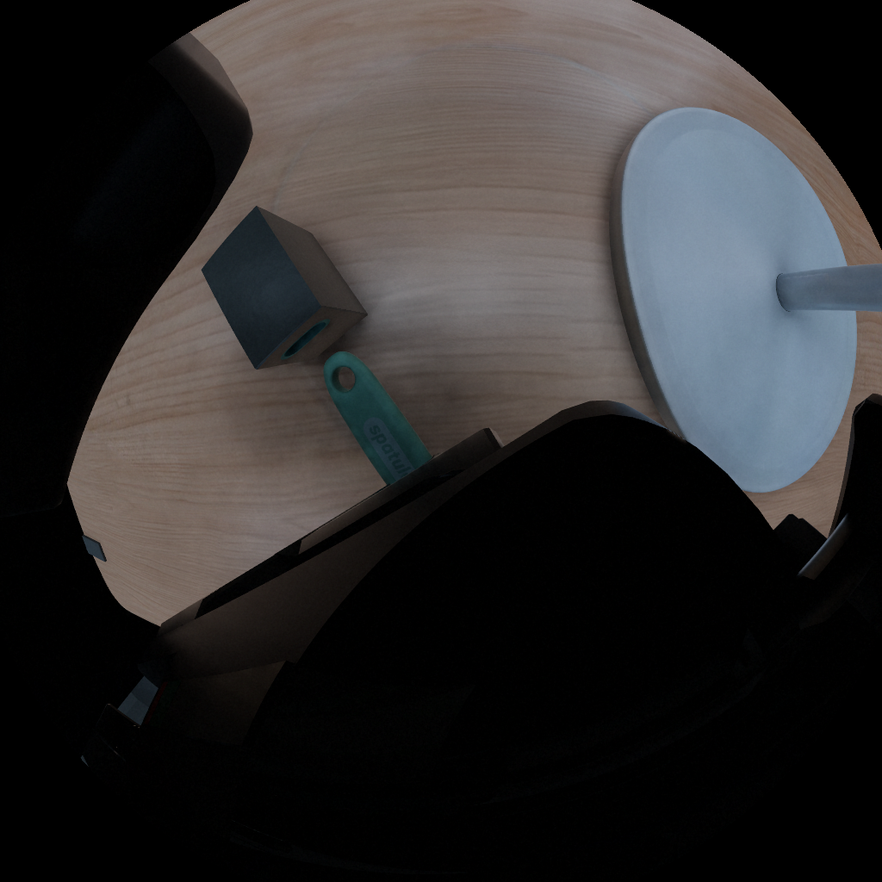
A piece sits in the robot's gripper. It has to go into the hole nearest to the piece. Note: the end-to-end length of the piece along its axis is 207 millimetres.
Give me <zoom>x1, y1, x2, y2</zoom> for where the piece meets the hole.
<zoom>230, 260, 480, 510</zoom>
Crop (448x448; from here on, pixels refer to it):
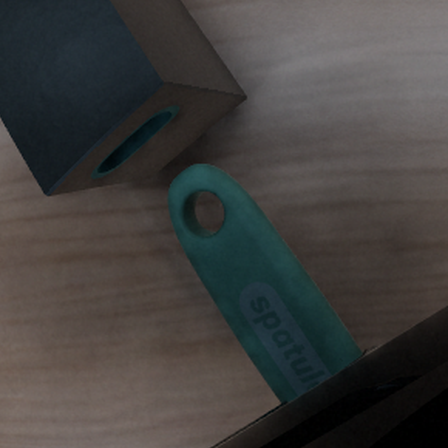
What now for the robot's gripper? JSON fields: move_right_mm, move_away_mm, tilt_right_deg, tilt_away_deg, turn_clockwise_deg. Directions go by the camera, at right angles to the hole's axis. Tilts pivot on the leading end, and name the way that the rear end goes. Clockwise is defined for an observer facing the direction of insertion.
{"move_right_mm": -4.4, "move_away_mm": 4.4, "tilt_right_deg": 1, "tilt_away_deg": 0, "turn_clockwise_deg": 0}
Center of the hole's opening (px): [133, 142]
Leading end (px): [183, 171]
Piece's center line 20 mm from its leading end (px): [247, 269]
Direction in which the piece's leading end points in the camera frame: [-0.54, -0.82, -0.18]
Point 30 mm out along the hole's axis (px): [226, 281]
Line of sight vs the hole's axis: 72.3°
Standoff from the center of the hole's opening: 10.7 mm
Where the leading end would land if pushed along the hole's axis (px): [150, 122]
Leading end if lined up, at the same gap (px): [165, 190]
